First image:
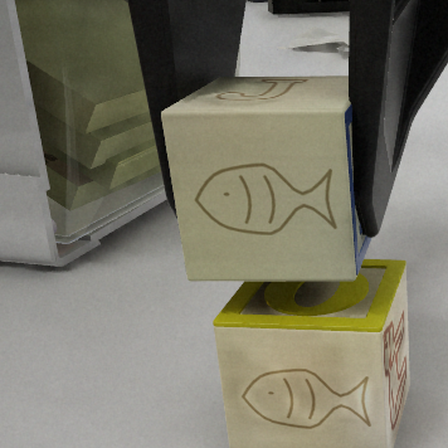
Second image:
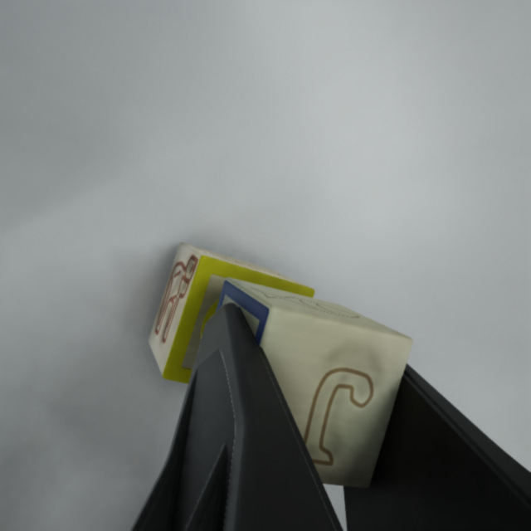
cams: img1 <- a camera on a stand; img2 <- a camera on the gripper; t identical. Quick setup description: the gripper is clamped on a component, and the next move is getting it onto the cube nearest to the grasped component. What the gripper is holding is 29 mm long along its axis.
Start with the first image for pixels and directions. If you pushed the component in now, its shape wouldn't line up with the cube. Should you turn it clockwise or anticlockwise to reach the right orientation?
Turn it clockwise.
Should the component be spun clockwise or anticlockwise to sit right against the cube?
clockwise
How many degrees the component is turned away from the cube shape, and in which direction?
2° counterclockwise
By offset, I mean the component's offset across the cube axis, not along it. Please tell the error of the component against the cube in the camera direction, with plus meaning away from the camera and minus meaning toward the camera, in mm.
+3.0 mm
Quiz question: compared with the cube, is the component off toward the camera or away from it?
Away from it
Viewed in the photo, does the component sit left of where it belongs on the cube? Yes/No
Yes
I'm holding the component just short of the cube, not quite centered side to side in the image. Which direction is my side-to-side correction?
Rightward.
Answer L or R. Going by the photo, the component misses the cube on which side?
L
